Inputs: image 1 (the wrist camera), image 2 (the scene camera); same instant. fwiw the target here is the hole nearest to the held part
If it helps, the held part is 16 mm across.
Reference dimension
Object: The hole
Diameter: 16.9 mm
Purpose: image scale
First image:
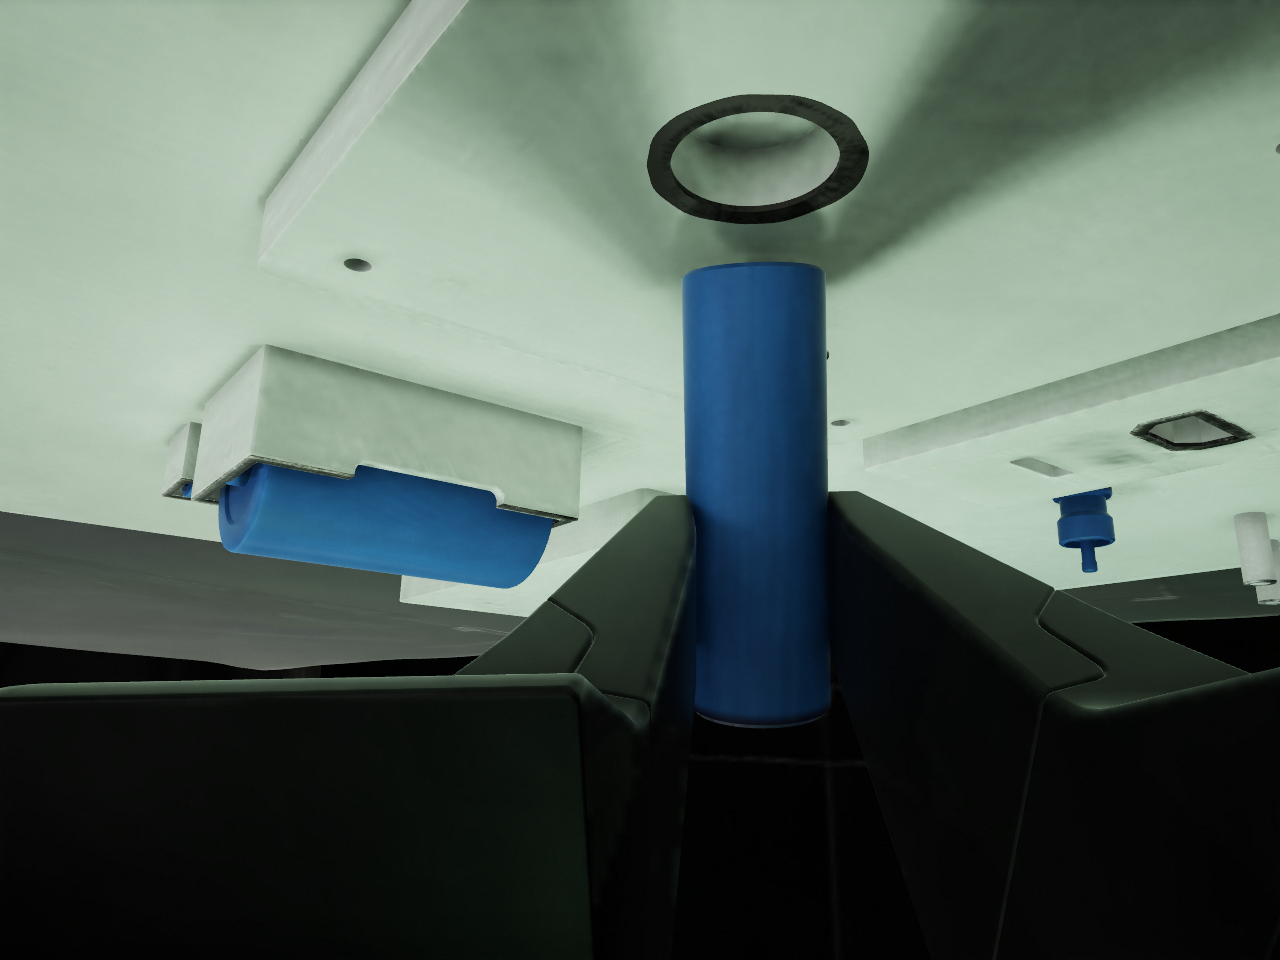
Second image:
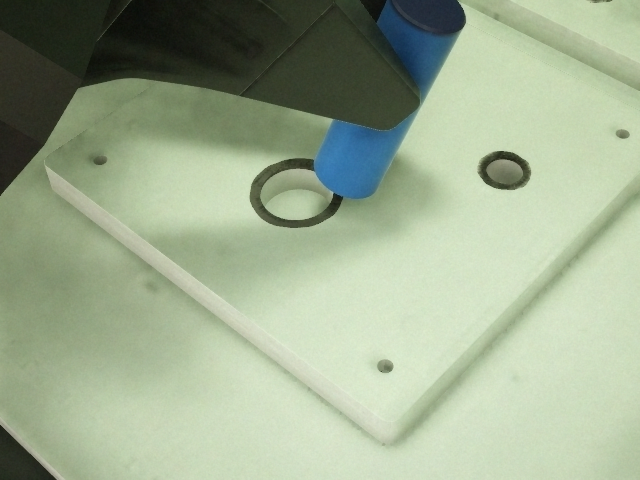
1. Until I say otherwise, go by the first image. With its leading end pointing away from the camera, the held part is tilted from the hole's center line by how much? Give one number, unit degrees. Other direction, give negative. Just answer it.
-20
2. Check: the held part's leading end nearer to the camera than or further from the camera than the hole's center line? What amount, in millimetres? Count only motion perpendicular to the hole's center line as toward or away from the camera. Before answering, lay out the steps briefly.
The first image: leading end at [752, 272], hole at [754, 166]
The second image: leading end at [346, 174], hole at [296, 192]
Let g be the gap along the axis, d the offset away from the first image's camera, and s the offset to the right in the first image
s ≈ -0.3 mm
In the first image it looks 11.3 mm out along the axis: 0.83 g + 0.56 d = 11.3
In the second image it looks 11.6 mm across the axis (right is positive): 1.0 d + 0.02 s = 11.6
Solving: g = 5.8 mm, d = 11.6 mm
Final answer: 11.6 mm further
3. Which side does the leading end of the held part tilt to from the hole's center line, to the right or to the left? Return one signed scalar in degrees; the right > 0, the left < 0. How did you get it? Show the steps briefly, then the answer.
Leading end at [752, 272]
30 mm back along its center line: [757, 539]
If it were straight, that would be at [755, 535]
The difference has a component of 0.9 px to the right
At about 9.3 px/mm, that's 0.9 / 9.3 = 0.1 mm
Its rear end leans asin(0.1 / 30) = 0° that way
Final answer: 0
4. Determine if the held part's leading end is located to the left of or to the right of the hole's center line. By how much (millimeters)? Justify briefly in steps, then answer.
Leading end at [752, 272], hole at [754, 166]
Gap along the axis ≈ 5.8 mm
Pushed straight in, it lands at [752, 226]
Its miss has a component of 2.8 px to the left
Scale that way ≈ 9.38 px/mm
Offset = 2.8 / 9.38 = 0.3 mm
Final answer: 0.3 mm left
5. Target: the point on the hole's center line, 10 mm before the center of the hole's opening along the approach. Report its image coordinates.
[755, 254]
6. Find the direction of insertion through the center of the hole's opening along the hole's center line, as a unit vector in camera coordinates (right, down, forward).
[0.02, -0.96, 0.28]
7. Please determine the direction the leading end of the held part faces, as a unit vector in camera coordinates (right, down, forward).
[-0.02, -1.00, -0.06]
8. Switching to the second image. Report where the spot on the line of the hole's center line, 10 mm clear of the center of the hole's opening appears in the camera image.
[294, 162]
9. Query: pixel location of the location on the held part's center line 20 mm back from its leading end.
[376, 111]
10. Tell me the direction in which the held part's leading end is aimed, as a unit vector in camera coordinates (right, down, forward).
[-0.31, 0.63, 0.71]
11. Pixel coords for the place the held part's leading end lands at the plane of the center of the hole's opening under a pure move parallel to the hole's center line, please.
[346, 191]
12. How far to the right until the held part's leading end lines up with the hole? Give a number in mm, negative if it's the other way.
-11.6
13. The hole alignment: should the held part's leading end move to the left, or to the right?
Left
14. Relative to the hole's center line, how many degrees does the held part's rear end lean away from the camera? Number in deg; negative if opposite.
+1
